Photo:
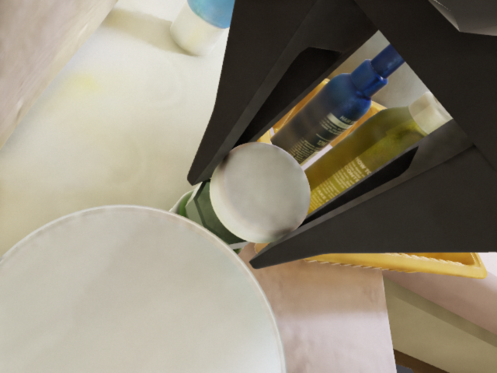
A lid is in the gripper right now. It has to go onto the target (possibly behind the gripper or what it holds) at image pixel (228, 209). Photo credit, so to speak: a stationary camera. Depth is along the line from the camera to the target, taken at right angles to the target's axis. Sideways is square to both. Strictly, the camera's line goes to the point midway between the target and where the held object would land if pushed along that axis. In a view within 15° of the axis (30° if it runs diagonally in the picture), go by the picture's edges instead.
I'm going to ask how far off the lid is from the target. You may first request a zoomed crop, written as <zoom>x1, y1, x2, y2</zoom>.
<zoom>160, 130, 360, 330</zoom>
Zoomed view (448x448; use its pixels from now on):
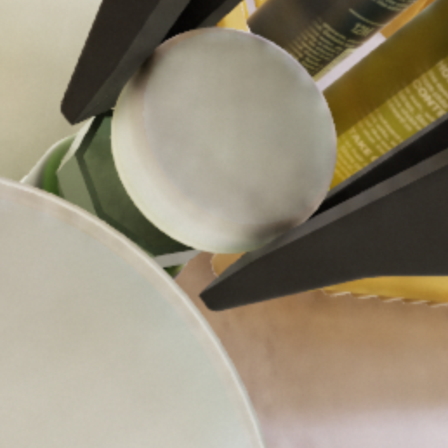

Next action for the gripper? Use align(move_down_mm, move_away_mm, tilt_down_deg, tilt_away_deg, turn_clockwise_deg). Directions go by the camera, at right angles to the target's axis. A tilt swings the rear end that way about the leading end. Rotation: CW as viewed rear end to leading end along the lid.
align(-2.8, -1.5, 1, 16, 0)

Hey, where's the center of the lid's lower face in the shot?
(214, 147)

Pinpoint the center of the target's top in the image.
(152, 177)

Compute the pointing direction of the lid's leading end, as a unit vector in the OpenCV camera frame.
[-0.39, 0.38, 0.84]

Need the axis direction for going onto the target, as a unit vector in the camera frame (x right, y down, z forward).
[-0.56, 0.51, 0.65]

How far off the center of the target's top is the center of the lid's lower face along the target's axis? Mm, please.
12 mm

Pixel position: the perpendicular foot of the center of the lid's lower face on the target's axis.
(197, 137)

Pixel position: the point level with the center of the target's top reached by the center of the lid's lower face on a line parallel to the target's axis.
(169, 187)

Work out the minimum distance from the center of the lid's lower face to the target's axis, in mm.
3 mm
